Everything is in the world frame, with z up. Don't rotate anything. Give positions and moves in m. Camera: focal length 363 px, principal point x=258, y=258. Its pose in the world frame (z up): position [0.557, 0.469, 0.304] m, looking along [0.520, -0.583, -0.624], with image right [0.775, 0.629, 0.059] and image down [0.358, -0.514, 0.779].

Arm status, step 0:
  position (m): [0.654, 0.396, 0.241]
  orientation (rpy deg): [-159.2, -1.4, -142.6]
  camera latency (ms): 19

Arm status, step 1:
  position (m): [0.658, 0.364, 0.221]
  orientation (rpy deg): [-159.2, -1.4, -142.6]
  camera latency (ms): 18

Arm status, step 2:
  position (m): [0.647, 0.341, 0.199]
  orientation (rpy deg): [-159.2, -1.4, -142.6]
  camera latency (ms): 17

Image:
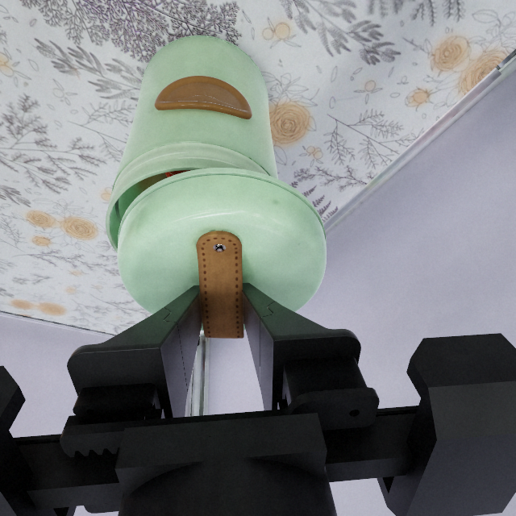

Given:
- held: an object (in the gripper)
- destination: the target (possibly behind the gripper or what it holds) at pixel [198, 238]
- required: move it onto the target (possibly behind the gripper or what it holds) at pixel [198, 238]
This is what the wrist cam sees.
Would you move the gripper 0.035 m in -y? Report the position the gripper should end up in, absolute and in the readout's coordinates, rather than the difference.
[0.647, 0.306, 0.199]
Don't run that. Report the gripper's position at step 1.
[0.658, 0.364, 0.221]
